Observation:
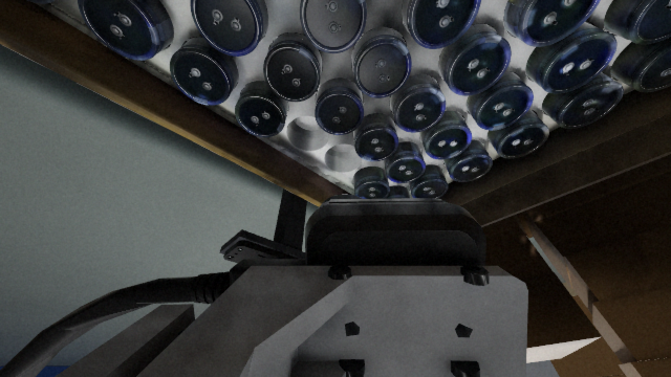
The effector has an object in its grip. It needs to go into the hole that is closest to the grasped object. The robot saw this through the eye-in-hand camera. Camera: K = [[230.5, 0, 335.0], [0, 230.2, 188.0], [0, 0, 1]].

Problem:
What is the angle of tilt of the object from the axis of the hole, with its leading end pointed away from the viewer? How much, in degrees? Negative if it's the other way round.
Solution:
-3.5

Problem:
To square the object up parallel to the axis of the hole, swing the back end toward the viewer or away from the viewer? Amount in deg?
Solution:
toward, 3.5°

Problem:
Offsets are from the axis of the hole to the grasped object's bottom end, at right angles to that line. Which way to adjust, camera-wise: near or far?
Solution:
Far.

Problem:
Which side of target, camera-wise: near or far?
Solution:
Near.

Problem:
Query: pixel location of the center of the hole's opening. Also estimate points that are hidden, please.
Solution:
(343, 159)

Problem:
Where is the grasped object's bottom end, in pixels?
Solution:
(344, 206)

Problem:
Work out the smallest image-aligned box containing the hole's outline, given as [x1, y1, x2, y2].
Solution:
[324, 144, 362, 172]

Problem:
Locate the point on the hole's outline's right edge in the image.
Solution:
(362, 158)

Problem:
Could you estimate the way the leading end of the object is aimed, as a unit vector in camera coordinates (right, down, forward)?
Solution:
[0.01, -0.80, 0.60]

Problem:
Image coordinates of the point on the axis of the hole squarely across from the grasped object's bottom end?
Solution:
(344, 213)

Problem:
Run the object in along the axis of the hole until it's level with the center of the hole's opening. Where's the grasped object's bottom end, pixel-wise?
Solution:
(343, 152)
